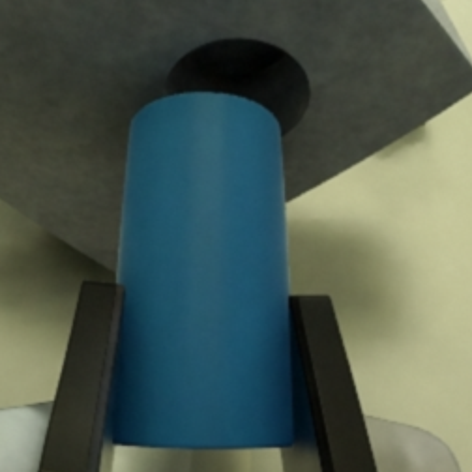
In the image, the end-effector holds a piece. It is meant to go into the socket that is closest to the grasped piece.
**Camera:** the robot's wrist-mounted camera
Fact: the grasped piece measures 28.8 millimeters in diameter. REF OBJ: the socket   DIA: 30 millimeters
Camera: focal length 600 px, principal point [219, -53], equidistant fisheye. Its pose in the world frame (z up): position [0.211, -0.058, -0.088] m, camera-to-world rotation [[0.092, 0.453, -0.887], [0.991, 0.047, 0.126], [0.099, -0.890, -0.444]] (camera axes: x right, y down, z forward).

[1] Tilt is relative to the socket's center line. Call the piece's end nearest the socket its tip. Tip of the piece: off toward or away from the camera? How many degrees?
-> Toward, 15.7°

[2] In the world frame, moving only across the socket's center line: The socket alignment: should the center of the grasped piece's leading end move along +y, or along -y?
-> +y

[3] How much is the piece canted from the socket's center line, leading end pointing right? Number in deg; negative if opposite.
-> -1.1

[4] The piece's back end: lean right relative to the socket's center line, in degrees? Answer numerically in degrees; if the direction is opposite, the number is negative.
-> +1.1

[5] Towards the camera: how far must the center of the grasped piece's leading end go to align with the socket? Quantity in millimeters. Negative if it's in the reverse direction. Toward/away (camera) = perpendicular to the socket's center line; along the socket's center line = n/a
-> +0.6

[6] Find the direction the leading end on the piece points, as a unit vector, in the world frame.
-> [-0.96, 0.06, 0.27]

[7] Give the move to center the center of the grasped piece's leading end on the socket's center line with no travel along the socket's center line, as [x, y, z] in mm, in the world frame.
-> [0.7, 6.1, 1.1]

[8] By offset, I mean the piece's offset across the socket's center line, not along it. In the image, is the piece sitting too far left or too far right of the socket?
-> Left

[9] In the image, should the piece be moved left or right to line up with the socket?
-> Right

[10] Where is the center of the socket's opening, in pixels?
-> [237, 97]

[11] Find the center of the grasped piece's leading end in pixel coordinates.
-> [204, 131]

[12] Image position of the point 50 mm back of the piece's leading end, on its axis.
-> [202, 395]

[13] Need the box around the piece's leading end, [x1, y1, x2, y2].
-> [130, 90, 279, 165]

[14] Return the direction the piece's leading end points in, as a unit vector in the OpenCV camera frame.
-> [0.00, -0.67, 0.74]

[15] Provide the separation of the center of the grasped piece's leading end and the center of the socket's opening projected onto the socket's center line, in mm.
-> 9.6 mm

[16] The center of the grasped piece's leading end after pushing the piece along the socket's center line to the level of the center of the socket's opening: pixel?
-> [206, 99]

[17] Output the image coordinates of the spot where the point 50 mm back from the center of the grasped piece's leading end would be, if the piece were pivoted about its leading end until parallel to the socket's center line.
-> [193, 374]
